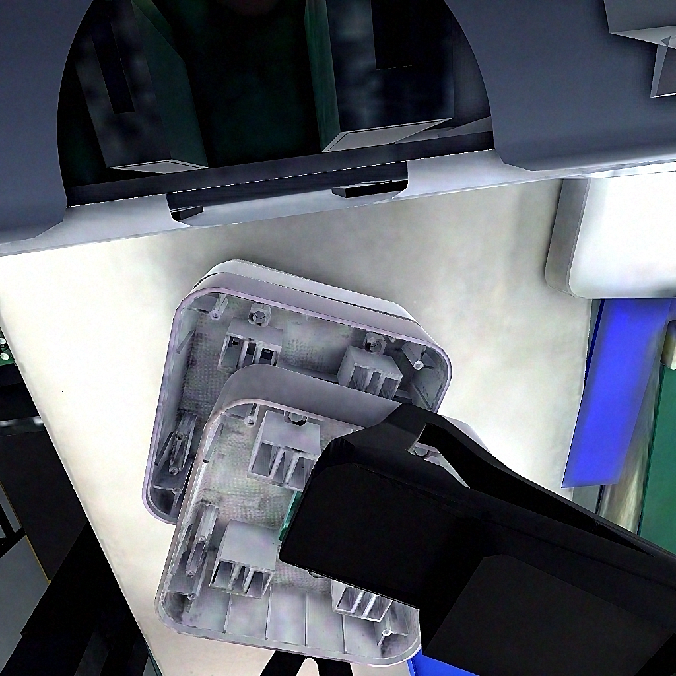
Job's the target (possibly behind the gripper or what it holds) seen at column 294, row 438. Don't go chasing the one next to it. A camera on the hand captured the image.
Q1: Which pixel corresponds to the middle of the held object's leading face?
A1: (325, 499)
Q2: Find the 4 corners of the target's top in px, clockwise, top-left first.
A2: (178, 275), (465, 349), (377, 554), (134, 521)
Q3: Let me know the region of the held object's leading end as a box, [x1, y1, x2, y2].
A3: [170, 352, 491, 608]
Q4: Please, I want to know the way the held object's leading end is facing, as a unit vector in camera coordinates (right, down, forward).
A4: [-0.07, -0.34, 0.94]
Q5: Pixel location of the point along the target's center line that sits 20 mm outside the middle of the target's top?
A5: (295, 476)
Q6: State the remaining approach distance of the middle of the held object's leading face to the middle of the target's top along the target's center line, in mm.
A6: 3.1 mm
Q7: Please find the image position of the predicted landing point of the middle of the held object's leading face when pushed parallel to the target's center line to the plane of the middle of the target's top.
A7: (324, 493)
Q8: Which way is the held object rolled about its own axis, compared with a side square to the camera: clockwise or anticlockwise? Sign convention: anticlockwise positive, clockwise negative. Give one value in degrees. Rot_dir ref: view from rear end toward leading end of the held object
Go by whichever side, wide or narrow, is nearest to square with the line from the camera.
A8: -21
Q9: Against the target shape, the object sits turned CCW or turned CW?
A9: CW
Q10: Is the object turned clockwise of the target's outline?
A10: Yes.
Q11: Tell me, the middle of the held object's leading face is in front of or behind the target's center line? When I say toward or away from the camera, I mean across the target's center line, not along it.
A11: behind
